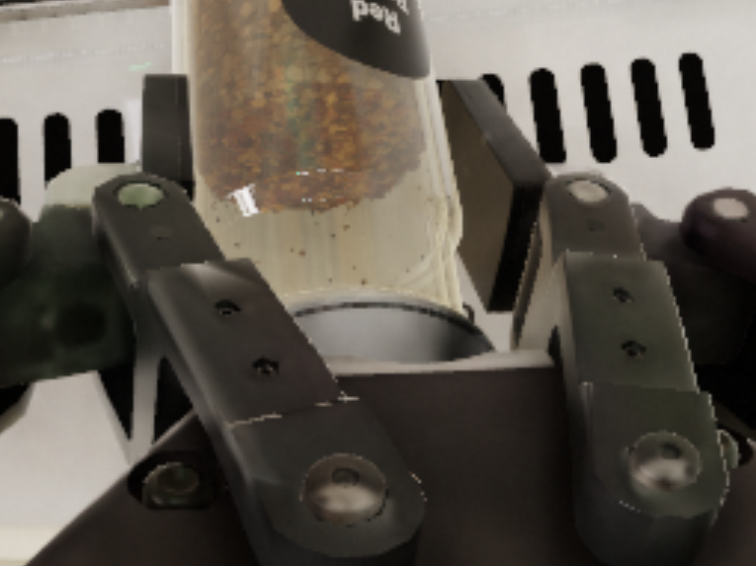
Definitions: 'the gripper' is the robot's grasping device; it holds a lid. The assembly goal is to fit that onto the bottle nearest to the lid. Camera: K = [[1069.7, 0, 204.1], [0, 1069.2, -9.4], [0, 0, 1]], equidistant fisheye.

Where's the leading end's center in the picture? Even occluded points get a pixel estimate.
(338, 405)
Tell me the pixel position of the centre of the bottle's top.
(328, 343)
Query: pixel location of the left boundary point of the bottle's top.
(191, 355)
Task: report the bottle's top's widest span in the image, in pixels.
276 px
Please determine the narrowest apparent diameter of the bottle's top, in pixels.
105 px
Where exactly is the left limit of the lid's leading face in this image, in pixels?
(172, 426)
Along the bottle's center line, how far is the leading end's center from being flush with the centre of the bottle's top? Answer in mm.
9.5 mm
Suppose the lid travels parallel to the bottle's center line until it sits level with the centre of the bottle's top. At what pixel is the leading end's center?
(332, 343)
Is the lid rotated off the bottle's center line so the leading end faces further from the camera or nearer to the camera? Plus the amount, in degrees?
Further, 19.0°
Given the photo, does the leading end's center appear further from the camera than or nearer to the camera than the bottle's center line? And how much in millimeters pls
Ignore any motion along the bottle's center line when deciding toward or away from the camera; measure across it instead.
Further, 0.1 mm
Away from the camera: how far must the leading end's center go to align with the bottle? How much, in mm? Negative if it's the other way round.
-0.1
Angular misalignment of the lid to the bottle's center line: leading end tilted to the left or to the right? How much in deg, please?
Left, 3.4°
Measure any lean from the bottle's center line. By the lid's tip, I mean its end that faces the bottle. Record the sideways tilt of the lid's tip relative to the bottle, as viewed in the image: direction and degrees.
Left, 3.4°
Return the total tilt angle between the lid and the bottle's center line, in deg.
19.3°
